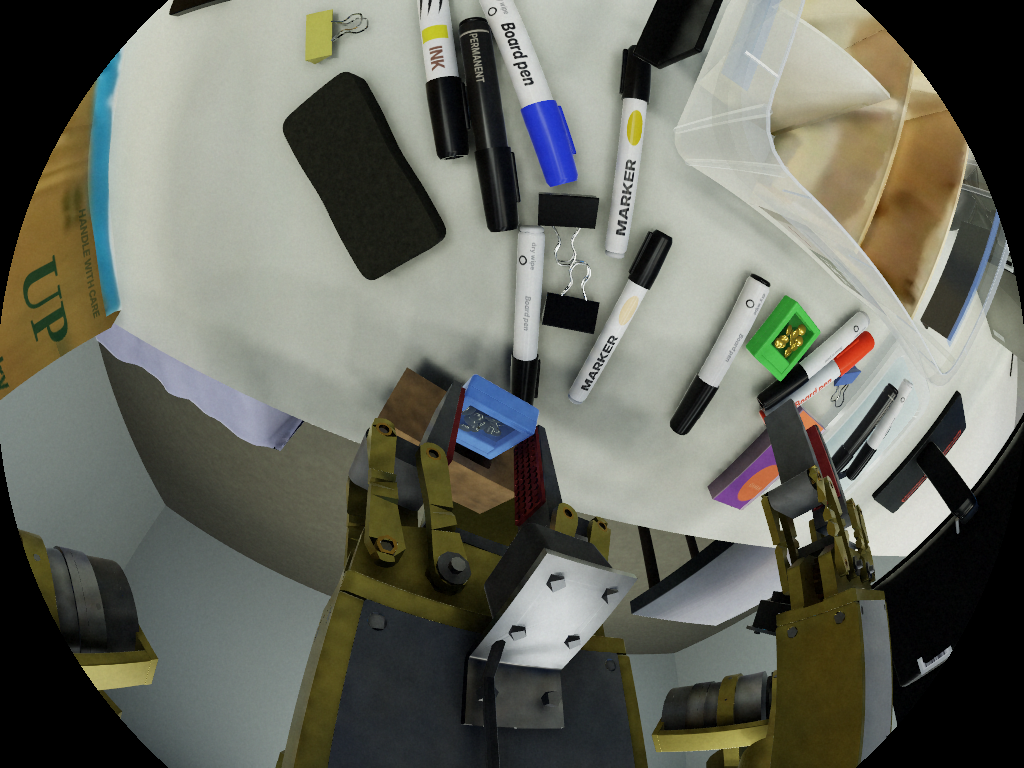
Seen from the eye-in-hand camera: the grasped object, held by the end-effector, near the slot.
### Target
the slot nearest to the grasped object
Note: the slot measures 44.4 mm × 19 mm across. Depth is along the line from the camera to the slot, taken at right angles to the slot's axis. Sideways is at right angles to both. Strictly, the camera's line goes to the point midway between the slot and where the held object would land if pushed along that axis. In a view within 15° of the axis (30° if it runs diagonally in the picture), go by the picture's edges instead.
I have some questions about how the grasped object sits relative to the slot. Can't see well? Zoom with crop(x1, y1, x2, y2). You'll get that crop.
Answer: crop(400, 360, 540, 500)
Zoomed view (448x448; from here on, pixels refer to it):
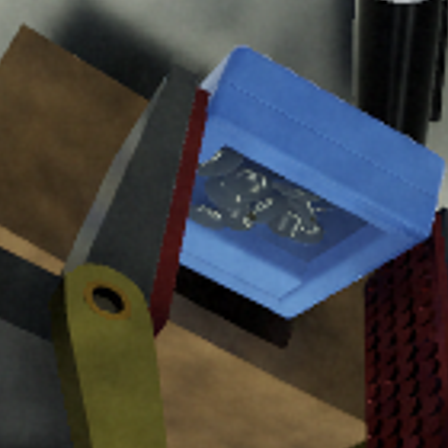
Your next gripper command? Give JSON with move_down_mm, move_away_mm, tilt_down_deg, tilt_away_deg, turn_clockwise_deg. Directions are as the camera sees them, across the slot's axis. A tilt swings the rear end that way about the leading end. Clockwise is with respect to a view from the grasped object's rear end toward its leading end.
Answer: {"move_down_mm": 2.9, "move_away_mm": -3.0, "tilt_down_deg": -1, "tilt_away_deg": 8, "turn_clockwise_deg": 1}
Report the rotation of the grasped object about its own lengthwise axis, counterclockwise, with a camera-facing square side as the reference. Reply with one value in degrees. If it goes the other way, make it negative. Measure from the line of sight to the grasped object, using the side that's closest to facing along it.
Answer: 27
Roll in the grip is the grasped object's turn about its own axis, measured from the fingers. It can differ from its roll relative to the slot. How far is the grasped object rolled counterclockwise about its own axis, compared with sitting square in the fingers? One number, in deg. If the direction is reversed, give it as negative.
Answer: -1
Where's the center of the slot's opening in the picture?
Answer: (206, 264)
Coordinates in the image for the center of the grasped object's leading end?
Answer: (211, 240)
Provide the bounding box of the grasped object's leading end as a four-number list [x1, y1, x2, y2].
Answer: [102, 157, 312, 321]
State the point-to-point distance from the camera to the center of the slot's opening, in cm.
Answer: 23.2 cm
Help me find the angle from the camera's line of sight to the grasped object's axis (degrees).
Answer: 29 degrees
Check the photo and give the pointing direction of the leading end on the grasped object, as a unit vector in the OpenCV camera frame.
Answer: [-0.49, 0.43, 0.76]
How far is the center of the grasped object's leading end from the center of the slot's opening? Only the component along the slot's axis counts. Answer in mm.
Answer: 3 mm
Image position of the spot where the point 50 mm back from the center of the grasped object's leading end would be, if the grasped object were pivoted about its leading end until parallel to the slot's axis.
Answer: (344, 121)
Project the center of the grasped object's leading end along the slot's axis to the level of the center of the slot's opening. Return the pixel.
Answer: (205, 245)
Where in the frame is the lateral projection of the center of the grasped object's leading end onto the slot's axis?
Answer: (211, 259)
